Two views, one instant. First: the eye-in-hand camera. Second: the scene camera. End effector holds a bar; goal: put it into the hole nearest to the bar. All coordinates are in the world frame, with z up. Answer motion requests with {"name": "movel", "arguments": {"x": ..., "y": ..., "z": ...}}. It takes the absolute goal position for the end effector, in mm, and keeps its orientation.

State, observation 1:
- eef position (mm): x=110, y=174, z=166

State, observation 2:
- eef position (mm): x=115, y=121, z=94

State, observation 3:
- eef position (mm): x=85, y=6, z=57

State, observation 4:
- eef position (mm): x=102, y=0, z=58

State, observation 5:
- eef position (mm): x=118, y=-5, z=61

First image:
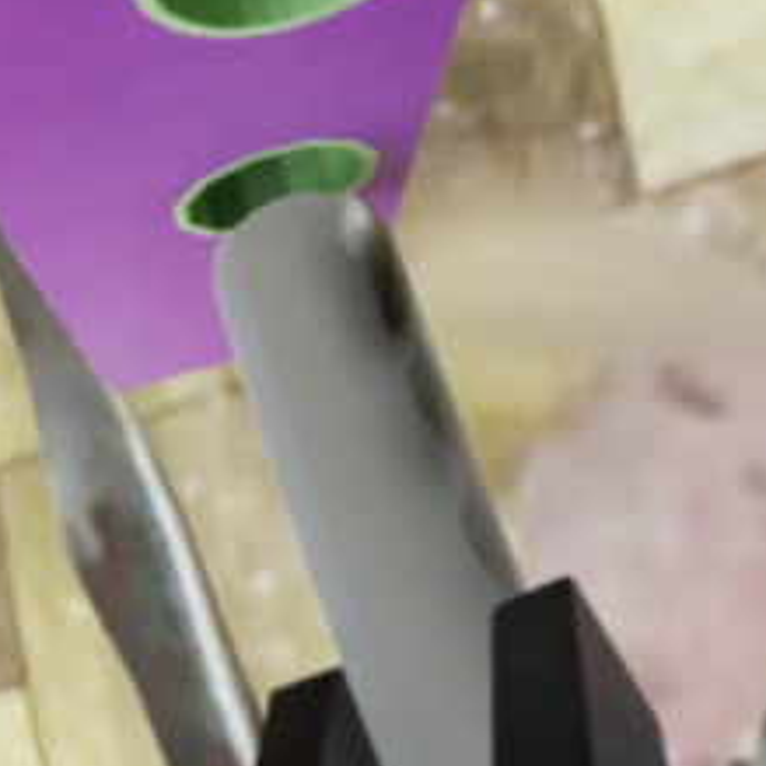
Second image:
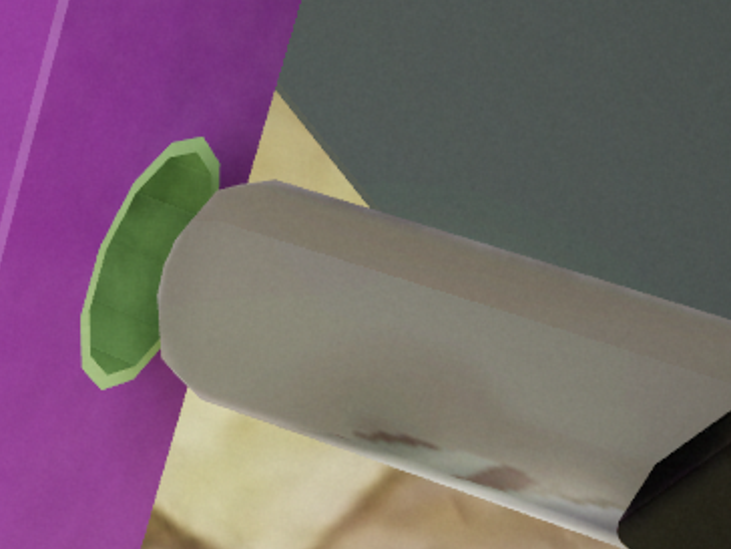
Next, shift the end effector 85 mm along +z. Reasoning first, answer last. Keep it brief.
Now at x=118, y=-5, z=61
Move by x=0, y=0, z=85
x: 118 + 0 = 118
y: -5 + 0 = -5
z: 61 + 85 = 146
Final answer: {"name": "movel", "arguments": {"x": 118, "y": -5, "z": 146}}
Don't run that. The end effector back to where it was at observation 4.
{"name": "movel", "arguments": {"x": 102, "y": 0, "z": 58}}
